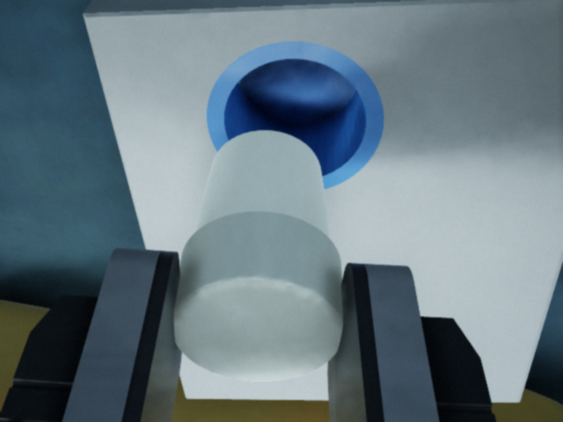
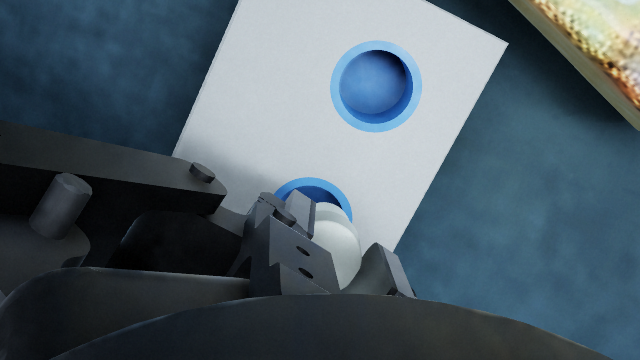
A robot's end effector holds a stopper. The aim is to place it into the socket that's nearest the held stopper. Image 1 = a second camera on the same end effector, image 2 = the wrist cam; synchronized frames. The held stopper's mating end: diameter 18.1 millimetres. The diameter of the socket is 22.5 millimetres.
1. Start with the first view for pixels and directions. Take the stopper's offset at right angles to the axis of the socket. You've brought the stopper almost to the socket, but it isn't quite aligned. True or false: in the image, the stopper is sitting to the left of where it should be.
True
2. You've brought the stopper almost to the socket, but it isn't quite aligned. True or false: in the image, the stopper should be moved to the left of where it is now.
False
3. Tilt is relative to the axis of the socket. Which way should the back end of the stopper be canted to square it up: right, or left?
It should be canted left.
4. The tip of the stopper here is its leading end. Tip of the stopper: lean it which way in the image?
Right
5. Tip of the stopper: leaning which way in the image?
Left
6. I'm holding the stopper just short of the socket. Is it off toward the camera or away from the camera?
It's off away from the camera.
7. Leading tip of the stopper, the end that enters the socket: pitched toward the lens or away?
Toward the lens
